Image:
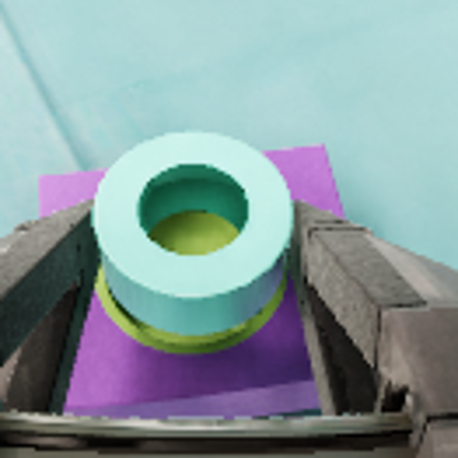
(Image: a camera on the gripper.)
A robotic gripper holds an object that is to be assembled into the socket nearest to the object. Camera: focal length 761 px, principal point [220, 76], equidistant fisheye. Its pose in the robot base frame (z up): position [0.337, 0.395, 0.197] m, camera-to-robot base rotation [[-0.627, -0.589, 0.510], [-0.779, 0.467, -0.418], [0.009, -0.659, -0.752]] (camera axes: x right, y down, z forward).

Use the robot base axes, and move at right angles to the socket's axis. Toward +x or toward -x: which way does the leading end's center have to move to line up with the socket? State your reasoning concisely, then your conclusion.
Move to the right ≈ -0.9 mm, along [-0.58, -0.82, 0.00]
Move away from the viewer ≈ 5.1 mm, along [0.82, -0.58, 0.00]
x: -0.9 × -0.58 + 5.1 × 0.82 = 4.7 mm
Final answer: +x
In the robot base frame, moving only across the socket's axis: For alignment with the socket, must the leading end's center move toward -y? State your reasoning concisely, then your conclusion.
Move to the right ≈ -0.9 mm, along [-0.58, -0.82, 0.00]
Move away from the viewer ≈ 5.1 mm, along [0.82, -0.58, 0.00]
y: -0.9 × -0.82 + 5.1 × -0.58 = -2.2 mm
Final answer: yes
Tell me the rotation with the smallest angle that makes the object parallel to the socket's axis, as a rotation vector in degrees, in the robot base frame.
[-2, -2, 0]
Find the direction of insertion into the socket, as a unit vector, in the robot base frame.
[0.00, 0.00, -1.00]
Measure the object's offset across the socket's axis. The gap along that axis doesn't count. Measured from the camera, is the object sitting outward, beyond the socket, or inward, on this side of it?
Inward
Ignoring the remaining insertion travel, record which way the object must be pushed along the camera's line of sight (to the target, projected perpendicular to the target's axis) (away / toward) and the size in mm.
Away, 5.1 mm
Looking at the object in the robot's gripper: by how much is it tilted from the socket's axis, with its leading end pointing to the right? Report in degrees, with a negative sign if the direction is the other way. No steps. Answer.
-1
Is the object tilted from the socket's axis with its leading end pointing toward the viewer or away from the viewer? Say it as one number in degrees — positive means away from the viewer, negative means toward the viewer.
-2
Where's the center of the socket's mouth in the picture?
[190, 263]
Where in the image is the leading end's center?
[193, 252]
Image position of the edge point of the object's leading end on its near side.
[198, 336]
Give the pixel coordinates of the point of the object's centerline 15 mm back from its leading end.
[193, 217]
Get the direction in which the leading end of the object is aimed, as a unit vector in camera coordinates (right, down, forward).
[-0.02, 0.69, 0.72]
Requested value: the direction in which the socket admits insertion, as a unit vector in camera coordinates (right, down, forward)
[-0.01, 0.66, 0.75]
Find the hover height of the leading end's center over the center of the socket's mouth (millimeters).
15.3 mm
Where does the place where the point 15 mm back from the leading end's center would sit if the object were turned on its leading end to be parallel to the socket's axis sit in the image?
[192, 220]
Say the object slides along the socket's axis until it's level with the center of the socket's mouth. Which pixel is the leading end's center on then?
[195, 281]
